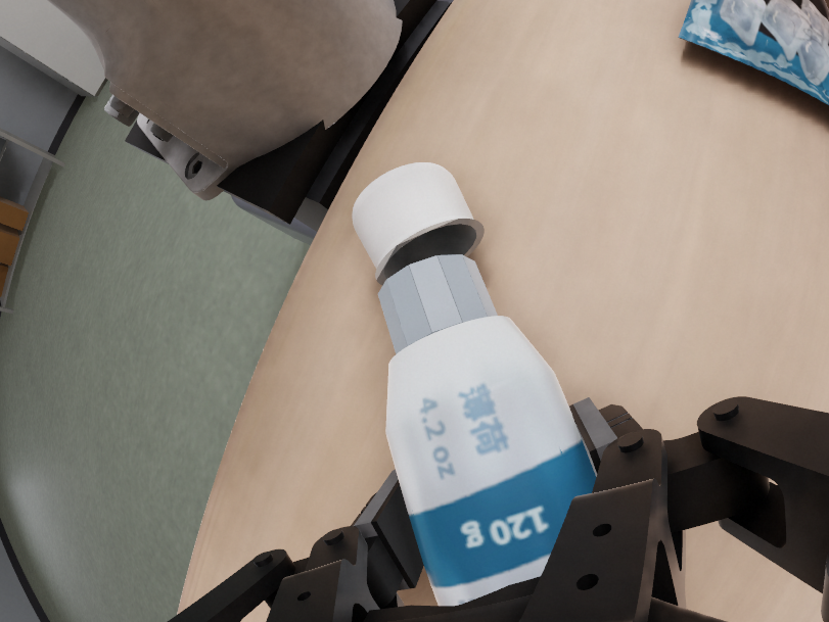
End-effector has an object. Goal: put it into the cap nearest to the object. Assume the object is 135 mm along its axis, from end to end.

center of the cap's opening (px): (431, 255)
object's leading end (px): (427, 282)
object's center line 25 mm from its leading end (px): (453, 355)
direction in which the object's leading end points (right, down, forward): [-0.31, -0.86, 0.41]
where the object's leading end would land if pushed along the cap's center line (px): (415, 258)
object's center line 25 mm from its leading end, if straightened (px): (462, 353)
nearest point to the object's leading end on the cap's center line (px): (443, 279)
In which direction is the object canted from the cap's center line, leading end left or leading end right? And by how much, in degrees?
right, 5.6°
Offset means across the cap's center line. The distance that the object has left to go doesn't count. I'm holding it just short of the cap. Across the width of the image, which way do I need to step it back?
To the right.
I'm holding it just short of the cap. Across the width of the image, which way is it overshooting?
To the left.
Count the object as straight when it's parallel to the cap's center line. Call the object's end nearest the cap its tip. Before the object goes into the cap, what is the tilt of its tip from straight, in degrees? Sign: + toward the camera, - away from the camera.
-5.4°
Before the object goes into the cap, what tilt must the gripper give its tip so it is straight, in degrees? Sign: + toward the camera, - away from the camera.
+5.4°
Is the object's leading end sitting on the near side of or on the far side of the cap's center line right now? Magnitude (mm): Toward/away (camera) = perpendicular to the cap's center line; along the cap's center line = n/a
near side, 4 mm
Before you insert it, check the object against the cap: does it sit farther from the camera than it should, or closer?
Closer
